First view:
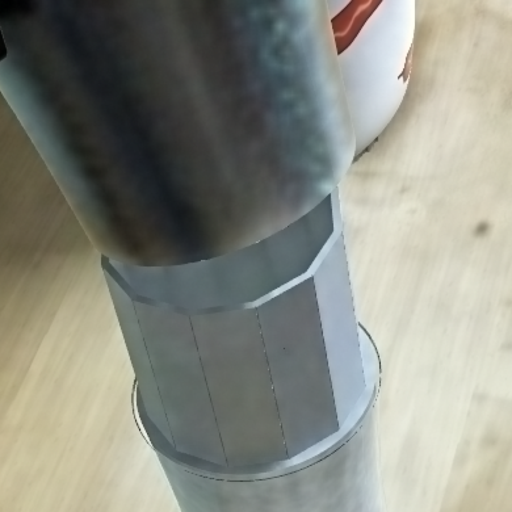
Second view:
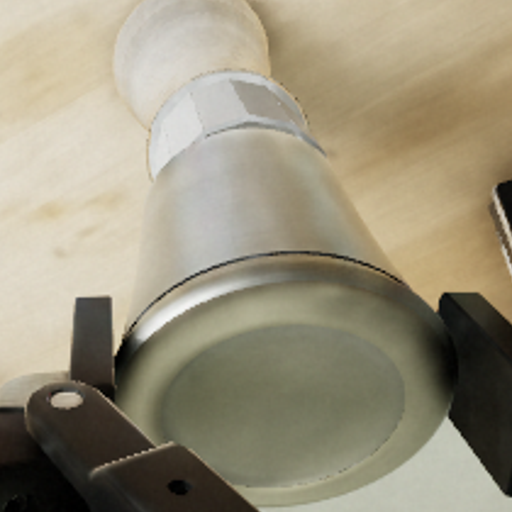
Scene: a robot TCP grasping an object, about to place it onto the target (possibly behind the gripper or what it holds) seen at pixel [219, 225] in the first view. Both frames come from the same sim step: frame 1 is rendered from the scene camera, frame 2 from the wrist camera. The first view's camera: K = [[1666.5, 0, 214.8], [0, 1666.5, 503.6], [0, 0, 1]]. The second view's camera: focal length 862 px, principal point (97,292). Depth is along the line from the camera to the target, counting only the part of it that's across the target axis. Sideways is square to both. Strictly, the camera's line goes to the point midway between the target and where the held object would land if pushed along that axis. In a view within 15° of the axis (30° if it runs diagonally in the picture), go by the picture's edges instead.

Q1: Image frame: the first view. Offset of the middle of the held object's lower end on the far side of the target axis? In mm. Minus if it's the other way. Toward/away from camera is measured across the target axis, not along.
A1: 2.7
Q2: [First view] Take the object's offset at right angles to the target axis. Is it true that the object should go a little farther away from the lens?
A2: No
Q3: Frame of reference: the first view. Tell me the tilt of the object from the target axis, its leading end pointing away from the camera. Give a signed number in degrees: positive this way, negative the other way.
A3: -12
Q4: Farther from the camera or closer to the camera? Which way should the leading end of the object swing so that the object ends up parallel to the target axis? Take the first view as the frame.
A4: Farther
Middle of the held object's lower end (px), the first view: (218,181)
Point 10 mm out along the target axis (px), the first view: (209,181)
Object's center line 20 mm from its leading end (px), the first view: (178,76)
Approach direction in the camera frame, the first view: [0.17, 0.61, 0.78]
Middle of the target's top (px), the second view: (248,199)
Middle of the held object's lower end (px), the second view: (241,215)
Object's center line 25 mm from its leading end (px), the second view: (254,281)
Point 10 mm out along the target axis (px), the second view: (255,213)
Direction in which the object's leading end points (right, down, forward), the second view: [0.01, -0.65, 0.76]
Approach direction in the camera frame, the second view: [0.01, -0.44, 0.90]
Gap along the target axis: 7.3 mm
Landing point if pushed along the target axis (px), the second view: (237,204)
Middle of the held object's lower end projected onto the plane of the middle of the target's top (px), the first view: (226,213)
